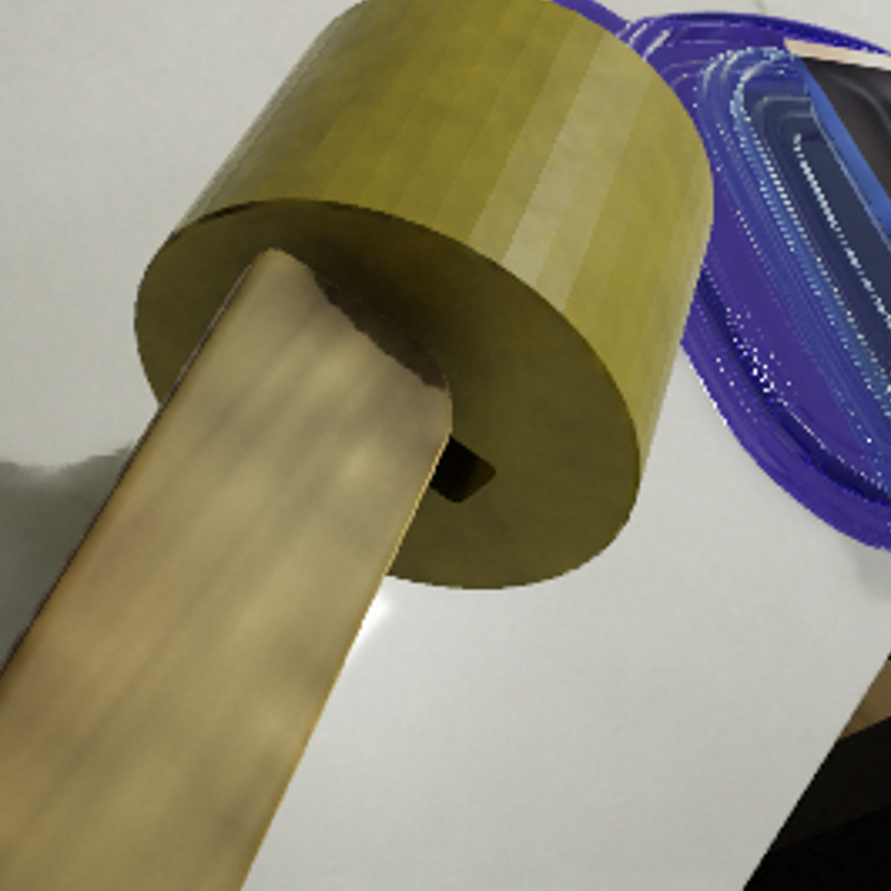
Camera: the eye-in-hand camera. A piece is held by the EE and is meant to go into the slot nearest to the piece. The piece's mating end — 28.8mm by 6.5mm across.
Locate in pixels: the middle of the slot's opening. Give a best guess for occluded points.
(372, 414)
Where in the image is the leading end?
(367, 319)
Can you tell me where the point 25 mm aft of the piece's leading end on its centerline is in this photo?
(276, 478)
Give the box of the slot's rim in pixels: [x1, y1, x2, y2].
[247, 317, 501, 506]
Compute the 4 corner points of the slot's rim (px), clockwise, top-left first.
(283, 317), (501, 472), (457, 506), (247, 358)
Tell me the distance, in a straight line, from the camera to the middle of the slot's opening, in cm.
17.8 cm
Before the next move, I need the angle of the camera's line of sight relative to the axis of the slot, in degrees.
53
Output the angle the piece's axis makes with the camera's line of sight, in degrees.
47
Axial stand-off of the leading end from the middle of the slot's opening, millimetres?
2.7 mm
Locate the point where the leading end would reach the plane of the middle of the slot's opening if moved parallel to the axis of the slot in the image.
(375, 303)
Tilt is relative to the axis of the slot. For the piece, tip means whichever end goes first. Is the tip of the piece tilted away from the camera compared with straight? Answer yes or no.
yes
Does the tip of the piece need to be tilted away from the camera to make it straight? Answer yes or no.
no
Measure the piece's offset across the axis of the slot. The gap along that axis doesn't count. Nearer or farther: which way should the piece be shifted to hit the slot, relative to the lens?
Farther
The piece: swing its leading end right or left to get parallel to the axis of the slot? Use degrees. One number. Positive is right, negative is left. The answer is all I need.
-1
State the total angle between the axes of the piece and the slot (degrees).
3
